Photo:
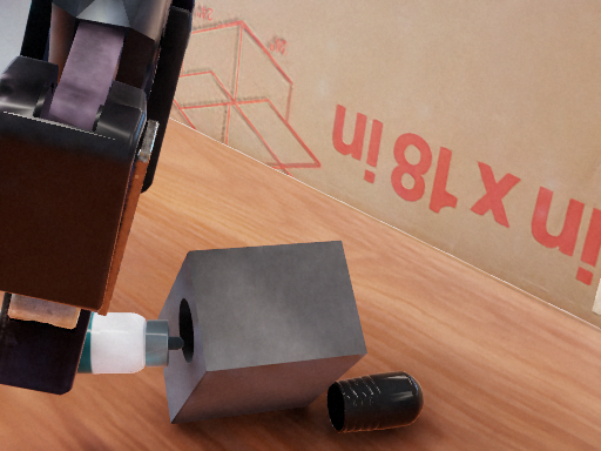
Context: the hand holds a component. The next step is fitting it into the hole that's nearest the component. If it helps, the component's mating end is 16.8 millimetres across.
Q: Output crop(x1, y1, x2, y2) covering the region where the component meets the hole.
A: crop(60, 260, 240, 440)
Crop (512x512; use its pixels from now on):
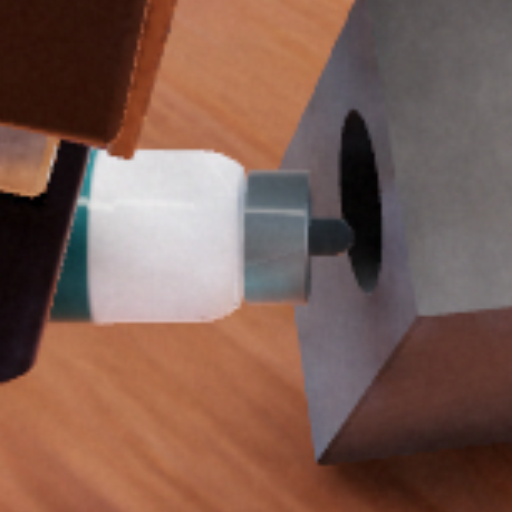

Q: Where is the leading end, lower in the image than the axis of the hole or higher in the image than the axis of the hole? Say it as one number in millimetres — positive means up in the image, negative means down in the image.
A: -3

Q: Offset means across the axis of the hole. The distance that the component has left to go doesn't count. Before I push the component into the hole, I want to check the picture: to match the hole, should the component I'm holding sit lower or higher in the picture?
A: higher

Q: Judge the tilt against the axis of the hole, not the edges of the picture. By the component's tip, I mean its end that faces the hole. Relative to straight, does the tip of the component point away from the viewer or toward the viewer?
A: toward

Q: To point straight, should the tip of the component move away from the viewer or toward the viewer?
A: away

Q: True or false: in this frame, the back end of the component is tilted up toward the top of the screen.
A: True

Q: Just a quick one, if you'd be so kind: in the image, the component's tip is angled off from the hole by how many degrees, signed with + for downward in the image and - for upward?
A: +6°
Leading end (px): [353, 237]
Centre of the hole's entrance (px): [360, 201]
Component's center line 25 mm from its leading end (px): [91, 236]
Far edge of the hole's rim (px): [340, 203]
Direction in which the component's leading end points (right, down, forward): [1.00, 0.01, 0.08]
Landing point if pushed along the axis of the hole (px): [366, 235]
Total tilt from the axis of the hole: 15°
